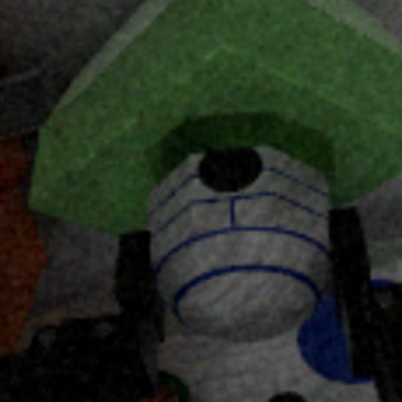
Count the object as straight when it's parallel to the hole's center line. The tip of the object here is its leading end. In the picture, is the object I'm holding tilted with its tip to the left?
Yes
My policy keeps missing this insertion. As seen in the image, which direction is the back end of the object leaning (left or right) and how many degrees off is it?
Right, 2 degrees
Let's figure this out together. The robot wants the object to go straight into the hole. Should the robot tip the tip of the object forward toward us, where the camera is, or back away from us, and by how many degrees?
Forward toward us, 10 degrees.
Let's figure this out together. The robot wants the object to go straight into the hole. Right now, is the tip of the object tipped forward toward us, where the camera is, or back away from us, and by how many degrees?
Back away from us, 10 degrees.
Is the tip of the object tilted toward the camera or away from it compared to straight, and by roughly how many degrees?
Away from the camera, 10°
